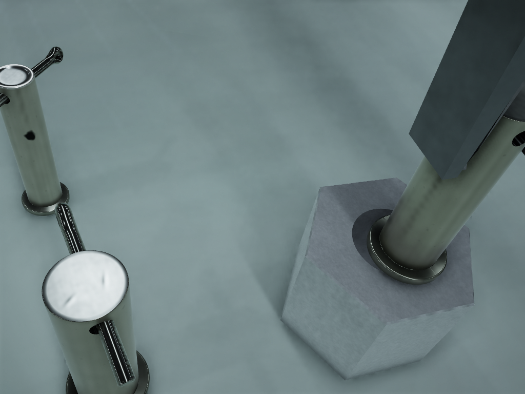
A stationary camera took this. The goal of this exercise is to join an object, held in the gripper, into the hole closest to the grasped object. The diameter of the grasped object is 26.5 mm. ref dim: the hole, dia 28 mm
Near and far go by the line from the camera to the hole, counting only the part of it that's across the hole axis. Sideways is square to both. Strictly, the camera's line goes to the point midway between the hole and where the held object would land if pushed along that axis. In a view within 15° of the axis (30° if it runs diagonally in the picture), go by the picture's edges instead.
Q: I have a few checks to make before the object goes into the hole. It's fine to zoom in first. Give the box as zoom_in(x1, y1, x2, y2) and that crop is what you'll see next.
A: zoom_in(305, 170, 525, 390)
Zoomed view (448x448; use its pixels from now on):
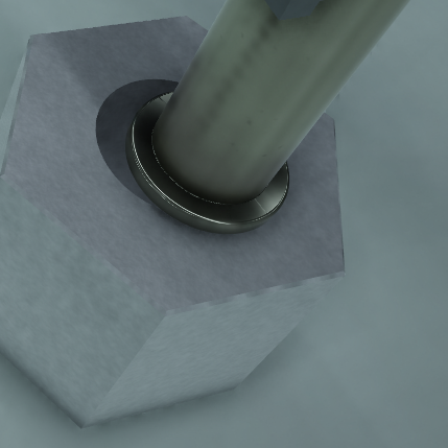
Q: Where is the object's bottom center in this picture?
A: (202,164)
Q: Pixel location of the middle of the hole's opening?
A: (177,144)
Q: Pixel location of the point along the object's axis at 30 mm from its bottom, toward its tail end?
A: (283,44)
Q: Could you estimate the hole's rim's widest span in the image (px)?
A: 175 px
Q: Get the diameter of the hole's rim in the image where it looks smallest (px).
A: 124 px
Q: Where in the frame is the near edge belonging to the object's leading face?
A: (170,218)
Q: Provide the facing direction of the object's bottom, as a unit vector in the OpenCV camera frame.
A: [-0.16, 0.64, 0.75]
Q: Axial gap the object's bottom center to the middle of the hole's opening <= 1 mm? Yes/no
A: Yes
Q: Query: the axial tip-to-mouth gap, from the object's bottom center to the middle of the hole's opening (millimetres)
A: 0.5 mm
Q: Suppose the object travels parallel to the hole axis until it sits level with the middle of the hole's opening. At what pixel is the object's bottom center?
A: (201,166)
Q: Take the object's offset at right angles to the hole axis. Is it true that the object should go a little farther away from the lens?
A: Yes
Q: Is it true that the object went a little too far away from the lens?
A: No
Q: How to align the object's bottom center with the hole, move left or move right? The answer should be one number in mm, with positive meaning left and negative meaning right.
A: 5.0
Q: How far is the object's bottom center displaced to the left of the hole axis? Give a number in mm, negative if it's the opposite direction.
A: -5.0
